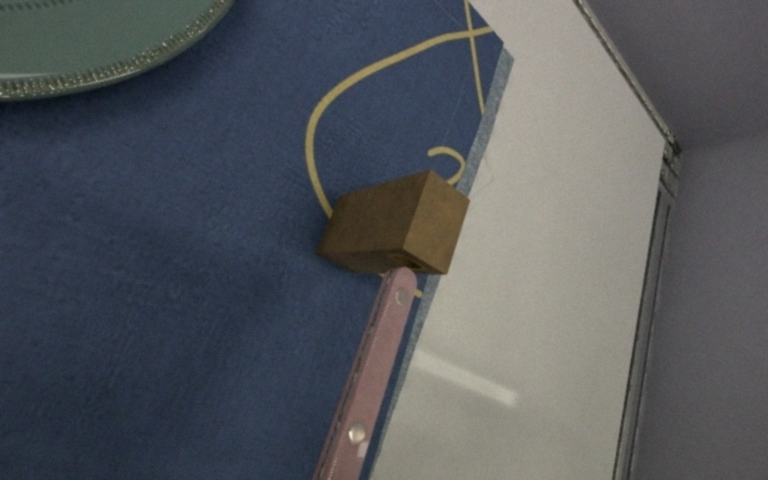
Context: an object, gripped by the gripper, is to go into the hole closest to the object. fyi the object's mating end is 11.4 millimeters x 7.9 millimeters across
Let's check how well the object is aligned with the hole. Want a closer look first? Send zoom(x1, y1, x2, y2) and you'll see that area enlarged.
zoom(340, 230, 480, 370)
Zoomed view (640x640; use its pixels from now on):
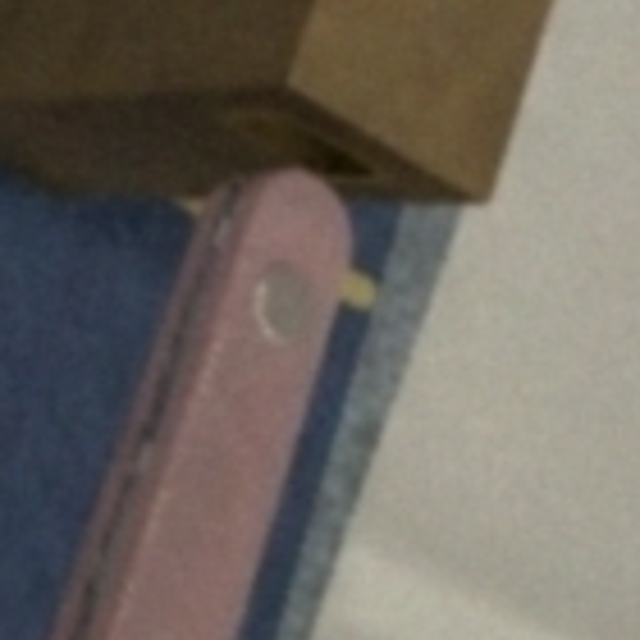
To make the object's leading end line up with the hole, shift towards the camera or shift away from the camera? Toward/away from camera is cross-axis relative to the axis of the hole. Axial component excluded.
away
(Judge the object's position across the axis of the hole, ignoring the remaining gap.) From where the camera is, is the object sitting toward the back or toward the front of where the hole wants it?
front
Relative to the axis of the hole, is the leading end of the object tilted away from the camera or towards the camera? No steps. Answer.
away
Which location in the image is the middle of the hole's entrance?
x=303, y=147
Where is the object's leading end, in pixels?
x=293, y=183
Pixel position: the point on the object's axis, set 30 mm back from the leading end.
x=180, y=526
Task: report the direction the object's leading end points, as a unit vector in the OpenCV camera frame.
[0.31, -0.82, 0.48]
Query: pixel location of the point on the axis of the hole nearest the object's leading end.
x=286, y=196
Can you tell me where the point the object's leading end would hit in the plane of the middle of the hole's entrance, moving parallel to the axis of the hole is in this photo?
x=310, y=133
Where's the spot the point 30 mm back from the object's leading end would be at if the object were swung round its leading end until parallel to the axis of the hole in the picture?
x=171, y=535
